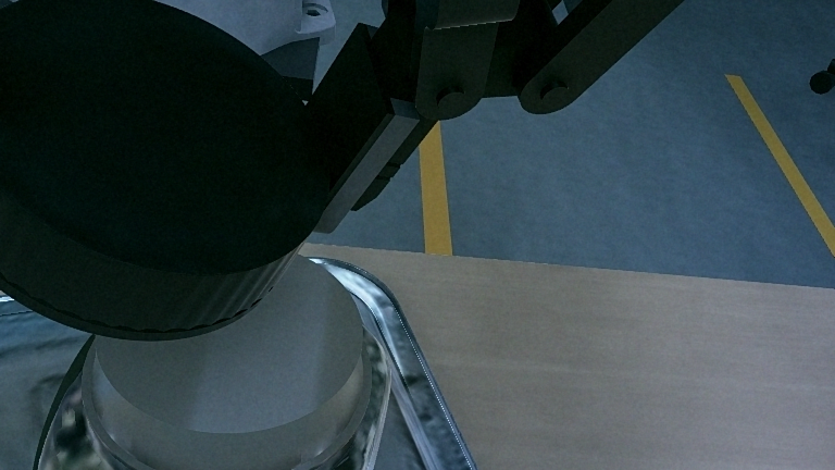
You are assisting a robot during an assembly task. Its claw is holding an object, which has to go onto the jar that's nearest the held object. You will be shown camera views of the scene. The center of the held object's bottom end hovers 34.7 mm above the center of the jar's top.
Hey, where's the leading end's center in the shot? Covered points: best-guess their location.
x=126, y=190

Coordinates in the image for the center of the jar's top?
x=233, y=326

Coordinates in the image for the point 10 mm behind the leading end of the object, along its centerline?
x=143, y=155

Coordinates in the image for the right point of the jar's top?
x=362, y=319

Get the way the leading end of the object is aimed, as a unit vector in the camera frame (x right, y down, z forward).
[-0.50, 0.59, 0.64]

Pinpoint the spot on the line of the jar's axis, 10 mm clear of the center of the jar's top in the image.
x=234, y=292

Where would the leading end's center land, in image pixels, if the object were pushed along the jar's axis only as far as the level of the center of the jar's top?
x=137, y=324

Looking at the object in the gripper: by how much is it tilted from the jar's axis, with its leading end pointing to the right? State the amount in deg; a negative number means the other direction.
-19

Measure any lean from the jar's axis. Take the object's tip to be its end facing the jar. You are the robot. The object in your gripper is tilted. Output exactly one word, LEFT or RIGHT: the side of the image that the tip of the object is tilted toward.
LEFT

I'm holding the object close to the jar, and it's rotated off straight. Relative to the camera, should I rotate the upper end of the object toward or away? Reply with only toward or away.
away

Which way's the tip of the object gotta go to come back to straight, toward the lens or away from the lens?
Toward
